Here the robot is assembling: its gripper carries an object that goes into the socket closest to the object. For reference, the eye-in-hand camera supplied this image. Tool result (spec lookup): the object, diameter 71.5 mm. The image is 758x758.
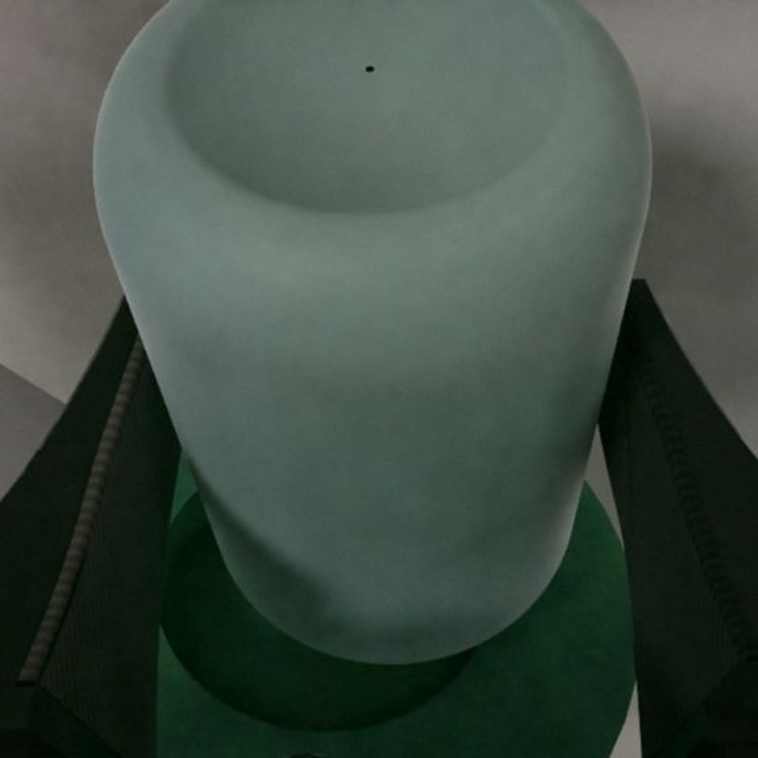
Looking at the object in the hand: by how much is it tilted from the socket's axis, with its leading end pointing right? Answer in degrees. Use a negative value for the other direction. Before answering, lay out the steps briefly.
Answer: Leading end at [394, 486]
50 mm back along its center line: [385, 340]
If it were straight, that would be at [426, 296]
The difference has a component of 35.2 px left
At about 6.28 px/mm, that's 35.2 / 6.28 = 5.6 mm
Its back end leans asin(5.6 / 50) = 6° that way, so its leading end points right
Final answer: 6
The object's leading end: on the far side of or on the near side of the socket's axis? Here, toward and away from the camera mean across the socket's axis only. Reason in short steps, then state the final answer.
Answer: Leading end at [394, 486], socket at [326, 570]
Gap along the axis ≈ 30.6 mm
Pushed straight in, it lands at [379, 572]
Its miss has a component of 4.6 px to the far side
Scale that way ≈ 3.86 px/mm
Offset = 4.6 / 3.86 = 1.2 mm
Final answer: far side
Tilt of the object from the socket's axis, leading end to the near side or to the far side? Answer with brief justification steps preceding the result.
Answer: If it were straight, the object would be seen about 38° from end-on
It's seen about 27° from end-on
Its back end leans 38 - 27 = 11° to the near side, so its leading end points to the far side
Final answer: far side
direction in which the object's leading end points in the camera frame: [0.00, 0.55, 0.83]
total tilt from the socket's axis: 13 degrees
